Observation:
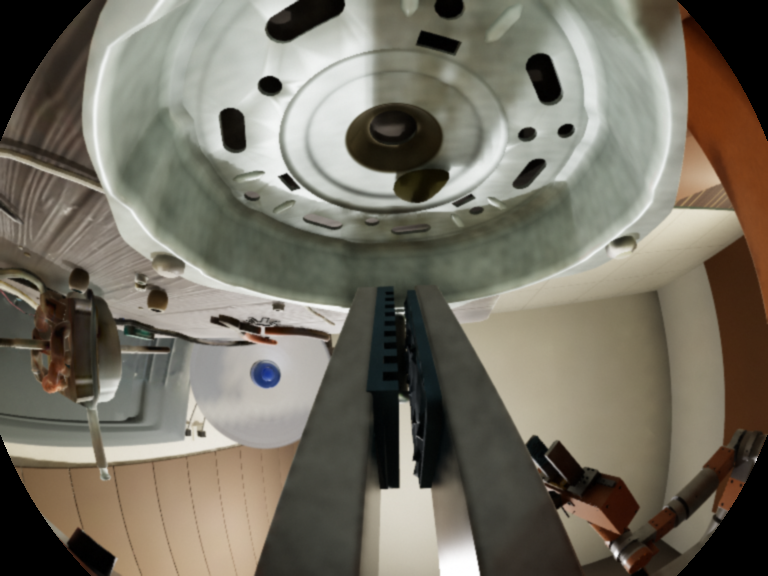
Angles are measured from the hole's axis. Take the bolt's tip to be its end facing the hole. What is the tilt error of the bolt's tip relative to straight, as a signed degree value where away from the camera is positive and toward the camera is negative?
+12°

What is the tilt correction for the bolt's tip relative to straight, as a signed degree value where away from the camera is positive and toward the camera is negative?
-12°

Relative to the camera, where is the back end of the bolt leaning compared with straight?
Toward the camera

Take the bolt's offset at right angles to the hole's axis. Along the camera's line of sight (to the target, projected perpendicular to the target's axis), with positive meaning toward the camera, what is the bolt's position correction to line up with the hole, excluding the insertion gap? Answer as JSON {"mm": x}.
{"mm": -3.5}
